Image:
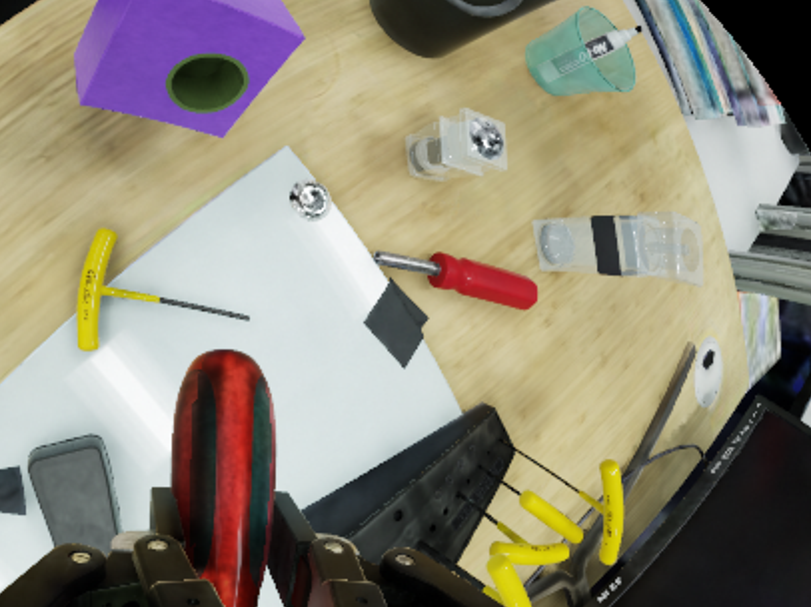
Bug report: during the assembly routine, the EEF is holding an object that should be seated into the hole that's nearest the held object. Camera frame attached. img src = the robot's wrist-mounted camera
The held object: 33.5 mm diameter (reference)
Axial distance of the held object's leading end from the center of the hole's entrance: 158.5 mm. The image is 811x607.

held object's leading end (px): (224, 355)
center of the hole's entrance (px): (207, 83)
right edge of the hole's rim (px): (243, 76)
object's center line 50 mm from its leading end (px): (222, 503)
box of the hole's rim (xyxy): [171, 57, 243, 109]
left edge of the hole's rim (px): (171, 92)
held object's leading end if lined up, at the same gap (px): (287, 360)

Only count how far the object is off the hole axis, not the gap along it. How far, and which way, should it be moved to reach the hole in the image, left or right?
21 mm right

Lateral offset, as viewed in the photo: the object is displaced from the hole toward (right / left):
Left

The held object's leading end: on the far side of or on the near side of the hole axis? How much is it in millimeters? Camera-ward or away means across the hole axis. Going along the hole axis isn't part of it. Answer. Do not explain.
near side, 15 mm

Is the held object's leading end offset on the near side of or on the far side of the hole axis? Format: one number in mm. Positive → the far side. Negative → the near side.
-15

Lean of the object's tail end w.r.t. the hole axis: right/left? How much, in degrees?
left, 9°

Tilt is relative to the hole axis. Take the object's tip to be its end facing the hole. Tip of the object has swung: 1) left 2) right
2
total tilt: 10°
